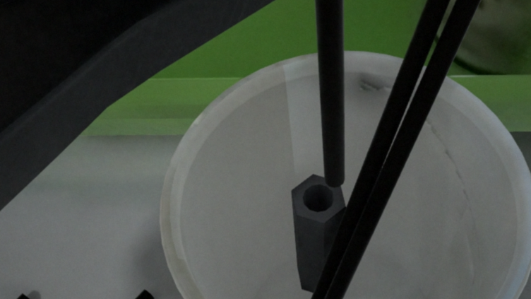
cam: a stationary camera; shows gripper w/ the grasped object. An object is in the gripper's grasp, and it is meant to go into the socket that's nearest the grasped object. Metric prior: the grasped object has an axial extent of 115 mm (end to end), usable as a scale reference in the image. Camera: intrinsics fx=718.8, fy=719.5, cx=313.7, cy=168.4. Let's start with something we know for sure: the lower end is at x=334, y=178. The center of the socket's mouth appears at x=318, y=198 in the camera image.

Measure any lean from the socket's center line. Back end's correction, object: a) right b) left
a

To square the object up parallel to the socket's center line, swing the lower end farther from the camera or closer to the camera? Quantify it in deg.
Closer, 1°

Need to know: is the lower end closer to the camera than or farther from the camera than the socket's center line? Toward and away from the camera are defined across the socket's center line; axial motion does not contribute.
Closer

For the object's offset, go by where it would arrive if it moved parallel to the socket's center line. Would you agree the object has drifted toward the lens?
Yes

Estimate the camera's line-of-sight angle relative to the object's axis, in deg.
30°

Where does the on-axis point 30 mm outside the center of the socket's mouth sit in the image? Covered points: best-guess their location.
x=317, y=127

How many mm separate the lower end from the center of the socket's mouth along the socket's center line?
21.1 mm

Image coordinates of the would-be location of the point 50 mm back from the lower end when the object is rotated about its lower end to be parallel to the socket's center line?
x=338, y=11

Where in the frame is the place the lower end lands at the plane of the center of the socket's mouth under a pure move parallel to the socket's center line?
x=333, y=223
